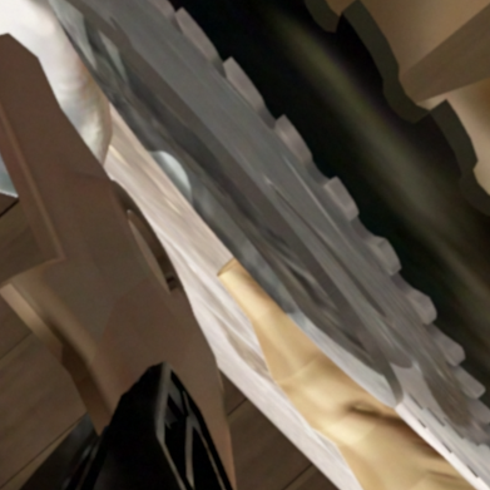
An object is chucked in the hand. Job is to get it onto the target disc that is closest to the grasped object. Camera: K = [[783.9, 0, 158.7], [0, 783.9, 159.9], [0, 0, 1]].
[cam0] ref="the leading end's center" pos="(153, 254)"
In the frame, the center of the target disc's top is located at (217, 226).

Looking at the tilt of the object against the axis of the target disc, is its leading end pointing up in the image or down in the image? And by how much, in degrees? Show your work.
Leading end at (153, 254)
10 mm back along its center line: (114, 276)
If it were straight, that would be at (118, 284)
The difference has a component of 8.9 px up in the image
At about 4.57 px/mm, that's 8.9 / 4.57 = 1.9 mm
Its tail end leans asin(1.9 / 10) = 11° that way, so its leading end points down in the image
Answer: down, 11°
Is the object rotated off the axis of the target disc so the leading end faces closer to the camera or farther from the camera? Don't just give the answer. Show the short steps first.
If it were straight, the object would be seen about 91° from end-on
It's seen about 100° from end-on
Its tail end leans 100 - 91 = 9° farther from the camera, so its leading end points closer to the camera
Answer: closer
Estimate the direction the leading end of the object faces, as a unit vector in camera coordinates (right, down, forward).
[0.86, -0.50, -0.10]
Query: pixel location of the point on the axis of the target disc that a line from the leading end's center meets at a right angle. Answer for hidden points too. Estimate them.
(164, 272)
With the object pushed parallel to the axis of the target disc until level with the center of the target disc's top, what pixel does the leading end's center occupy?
(198, 216)
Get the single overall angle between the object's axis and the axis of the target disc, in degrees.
14°
